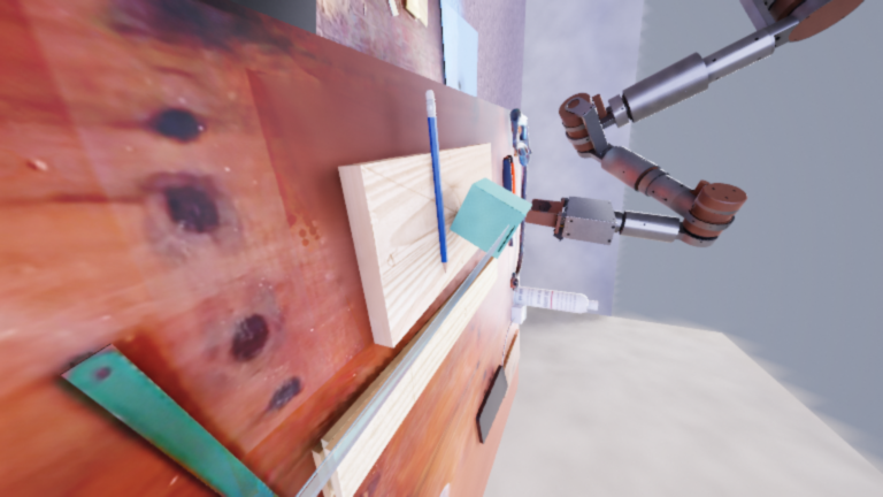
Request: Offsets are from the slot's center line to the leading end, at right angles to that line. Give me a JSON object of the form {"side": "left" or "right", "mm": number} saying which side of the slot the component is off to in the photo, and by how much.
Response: {"side": "left", "mm": 3.9}
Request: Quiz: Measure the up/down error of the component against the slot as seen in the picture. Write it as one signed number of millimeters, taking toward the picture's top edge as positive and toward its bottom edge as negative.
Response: +2.2 mm
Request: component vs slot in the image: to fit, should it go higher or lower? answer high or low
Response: low
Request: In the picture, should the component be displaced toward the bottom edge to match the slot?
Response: Yes
